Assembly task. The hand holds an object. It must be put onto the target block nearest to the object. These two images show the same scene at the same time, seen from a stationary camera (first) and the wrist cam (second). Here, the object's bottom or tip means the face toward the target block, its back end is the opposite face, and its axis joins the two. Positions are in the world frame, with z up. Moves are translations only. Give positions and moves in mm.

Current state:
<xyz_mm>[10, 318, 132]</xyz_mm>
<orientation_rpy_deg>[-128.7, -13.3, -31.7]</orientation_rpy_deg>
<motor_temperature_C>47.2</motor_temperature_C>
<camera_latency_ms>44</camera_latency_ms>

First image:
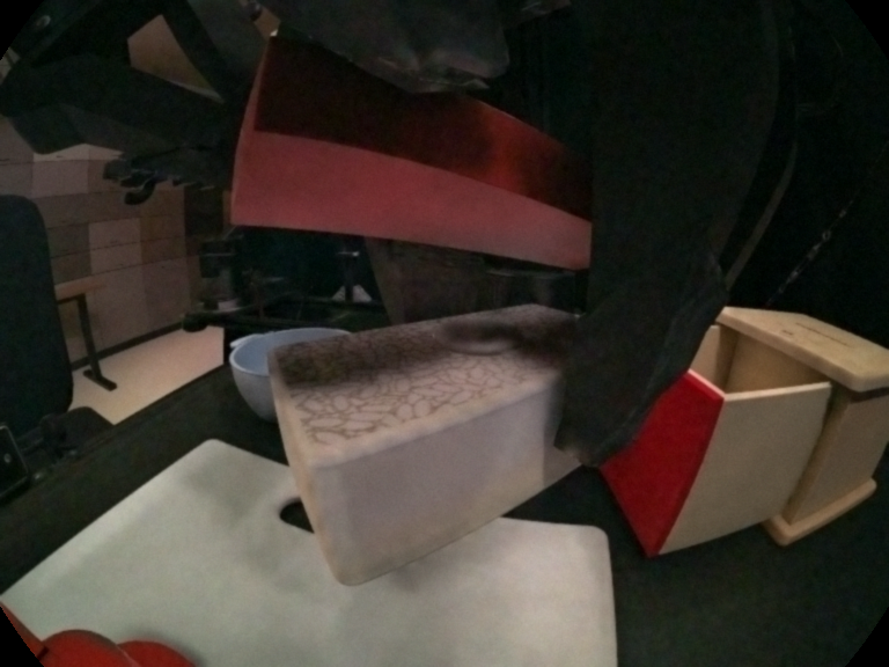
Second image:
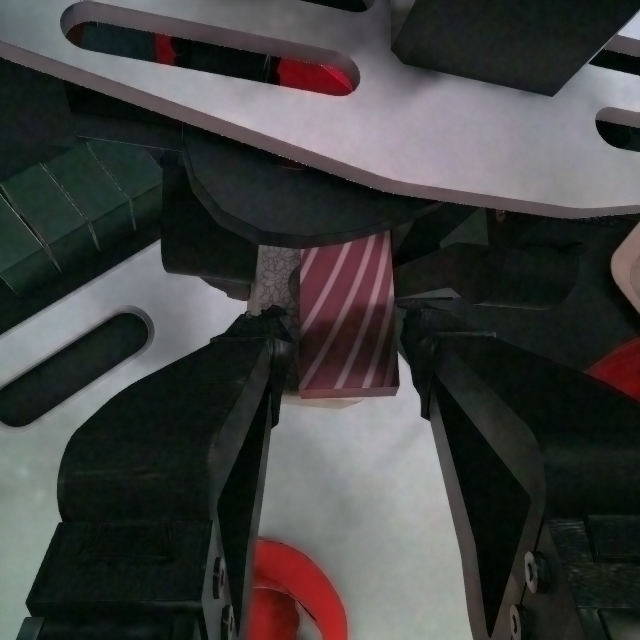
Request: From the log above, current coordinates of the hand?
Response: [10, 318, 132]
